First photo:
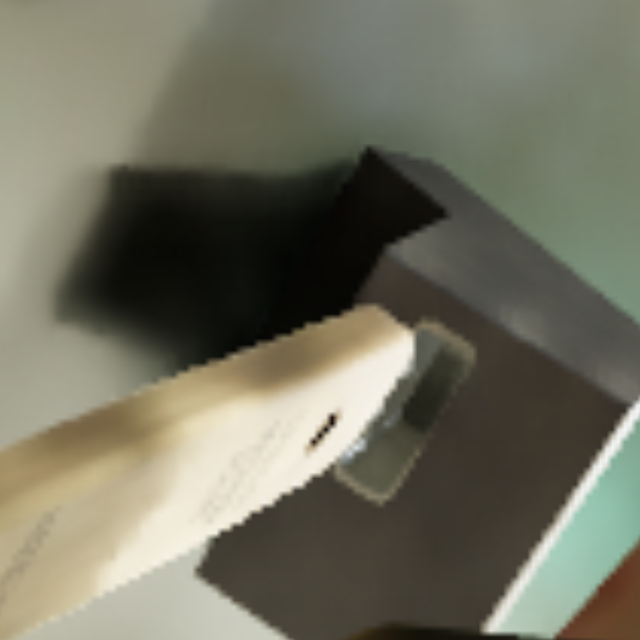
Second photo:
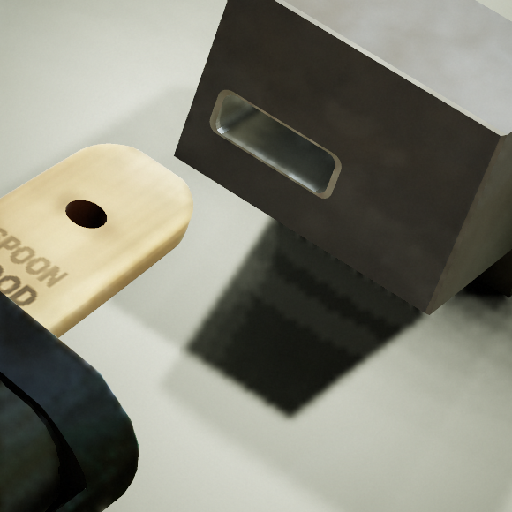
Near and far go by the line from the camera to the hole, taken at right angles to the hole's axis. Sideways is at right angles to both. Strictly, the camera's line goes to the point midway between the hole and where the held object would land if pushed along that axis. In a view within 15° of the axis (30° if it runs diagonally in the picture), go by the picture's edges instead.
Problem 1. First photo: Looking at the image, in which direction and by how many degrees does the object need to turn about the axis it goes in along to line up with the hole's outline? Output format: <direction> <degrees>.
counterclockwise 3
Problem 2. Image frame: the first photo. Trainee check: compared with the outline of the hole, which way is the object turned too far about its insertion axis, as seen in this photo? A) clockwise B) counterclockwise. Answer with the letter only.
A
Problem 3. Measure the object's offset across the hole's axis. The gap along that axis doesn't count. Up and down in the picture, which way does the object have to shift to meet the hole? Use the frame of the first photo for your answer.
Down
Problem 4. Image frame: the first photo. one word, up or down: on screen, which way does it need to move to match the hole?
down
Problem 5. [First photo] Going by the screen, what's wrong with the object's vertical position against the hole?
It's high
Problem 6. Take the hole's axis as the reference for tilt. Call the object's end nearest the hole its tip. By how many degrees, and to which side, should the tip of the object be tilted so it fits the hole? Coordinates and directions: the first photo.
4° to the left
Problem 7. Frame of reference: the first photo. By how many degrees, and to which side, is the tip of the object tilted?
4° to the right
